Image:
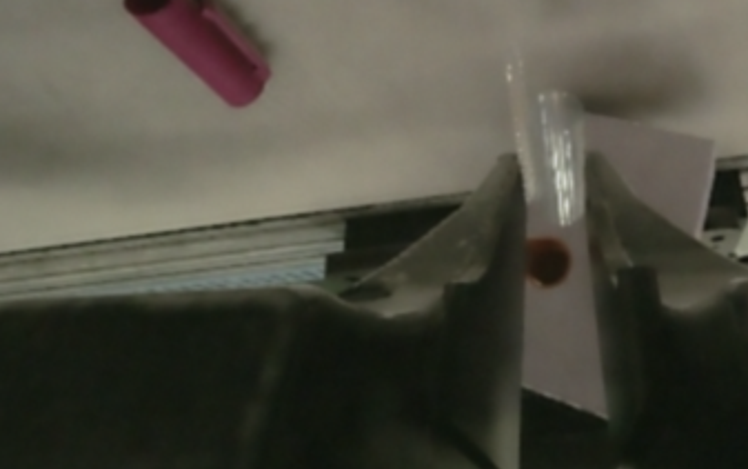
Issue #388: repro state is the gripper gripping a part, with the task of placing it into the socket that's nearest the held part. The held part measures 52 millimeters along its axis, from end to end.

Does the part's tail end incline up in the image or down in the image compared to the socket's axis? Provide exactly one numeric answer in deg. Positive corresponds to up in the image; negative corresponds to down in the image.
15.9

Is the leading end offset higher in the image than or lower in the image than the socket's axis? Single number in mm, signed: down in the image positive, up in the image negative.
-8

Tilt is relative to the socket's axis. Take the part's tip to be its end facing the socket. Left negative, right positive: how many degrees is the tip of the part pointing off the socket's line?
-9.4°

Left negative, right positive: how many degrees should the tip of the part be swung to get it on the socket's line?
9.4°

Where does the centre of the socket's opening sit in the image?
[541, 260]

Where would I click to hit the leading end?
[556, 202]

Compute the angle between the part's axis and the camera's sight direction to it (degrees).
31.7 degrees

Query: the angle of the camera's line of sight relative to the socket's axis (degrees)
17.6 degrees

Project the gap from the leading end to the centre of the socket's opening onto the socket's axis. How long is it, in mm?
32 mm

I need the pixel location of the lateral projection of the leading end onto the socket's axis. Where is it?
[510, 237]

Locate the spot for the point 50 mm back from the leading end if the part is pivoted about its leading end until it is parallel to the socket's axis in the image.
[493, 127]

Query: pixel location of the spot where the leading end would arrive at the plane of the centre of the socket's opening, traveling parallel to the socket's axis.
[579, 231]
